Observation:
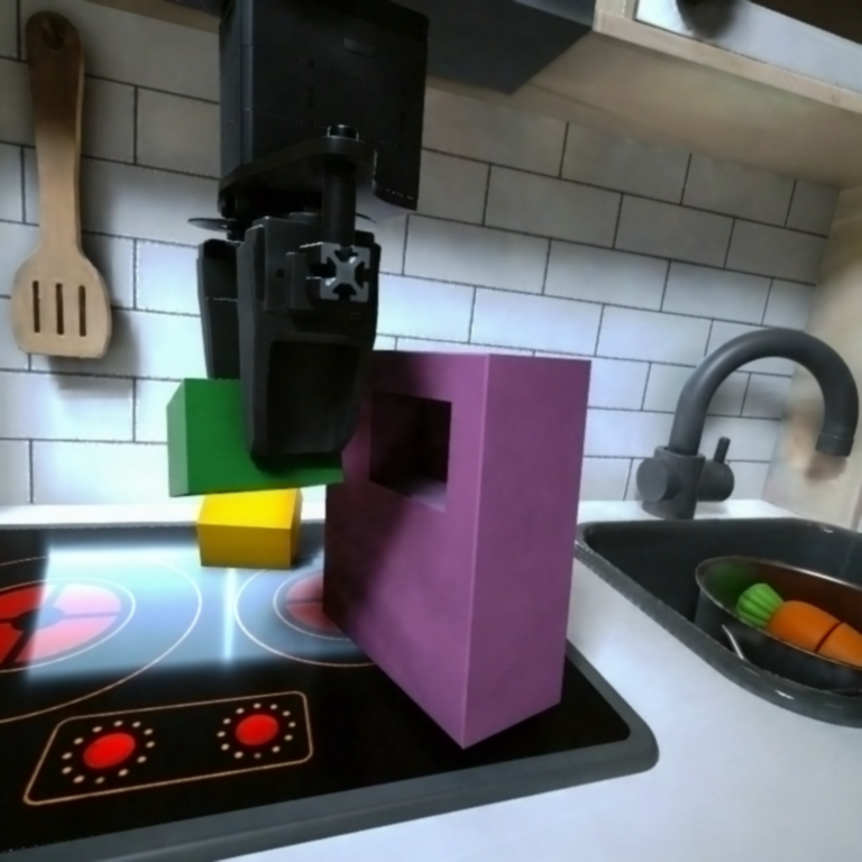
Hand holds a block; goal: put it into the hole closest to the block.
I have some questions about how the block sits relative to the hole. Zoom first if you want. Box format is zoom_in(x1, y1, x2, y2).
zoom_in(80, 300, 480, 700)
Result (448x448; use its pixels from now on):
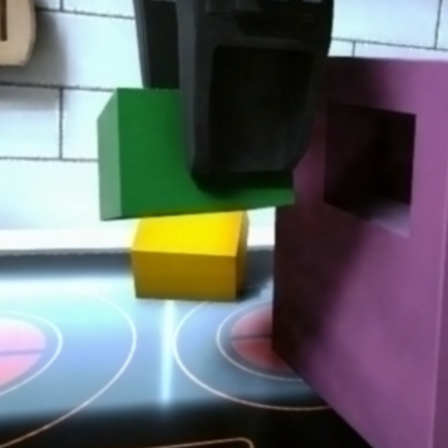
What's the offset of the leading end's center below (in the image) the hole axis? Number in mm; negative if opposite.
-2.9
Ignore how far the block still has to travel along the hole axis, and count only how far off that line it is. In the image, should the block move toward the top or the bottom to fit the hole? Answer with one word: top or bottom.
bottom
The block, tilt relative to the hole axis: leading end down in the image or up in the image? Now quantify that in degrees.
down, 1.2 degrees
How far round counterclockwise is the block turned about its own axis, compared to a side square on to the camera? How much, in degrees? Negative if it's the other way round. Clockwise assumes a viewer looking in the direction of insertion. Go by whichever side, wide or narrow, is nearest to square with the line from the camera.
6.0
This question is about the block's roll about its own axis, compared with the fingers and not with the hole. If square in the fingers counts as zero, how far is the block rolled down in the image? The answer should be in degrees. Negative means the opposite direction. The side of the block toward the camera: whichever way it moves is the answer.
-20.6
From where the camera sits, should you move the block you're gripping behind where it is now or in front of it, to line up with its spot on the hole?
In front
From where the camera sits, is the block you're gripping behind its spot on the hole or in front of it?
Behind
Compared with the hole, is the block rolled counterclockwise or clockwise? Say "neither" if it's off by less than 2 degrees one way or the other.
counterclockwise
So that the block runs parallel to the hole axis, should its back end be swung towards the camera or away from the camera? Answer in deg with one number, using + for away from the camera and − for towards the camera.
-3.7
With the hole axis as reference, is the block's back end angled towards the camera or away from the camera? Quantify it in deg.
away, 3.7 degrees
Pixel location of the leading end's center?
[263, 157]
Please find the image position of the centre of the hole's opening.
[364, 163]
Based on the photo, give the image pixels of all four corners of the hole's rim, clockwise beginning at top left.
[327, 100], [416, 114], [408, 238], [323, 201]
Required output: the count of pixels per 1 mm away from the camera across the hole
2.0
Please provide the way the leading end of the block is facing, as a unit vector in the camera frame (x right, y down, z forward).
[0.85, -0.01, 0.53]
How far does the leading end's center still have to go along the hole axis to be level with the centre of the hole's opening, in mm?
24.9 mm
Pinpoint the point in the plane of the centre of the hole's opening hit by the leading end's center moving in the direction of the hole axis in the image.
[346, 153]
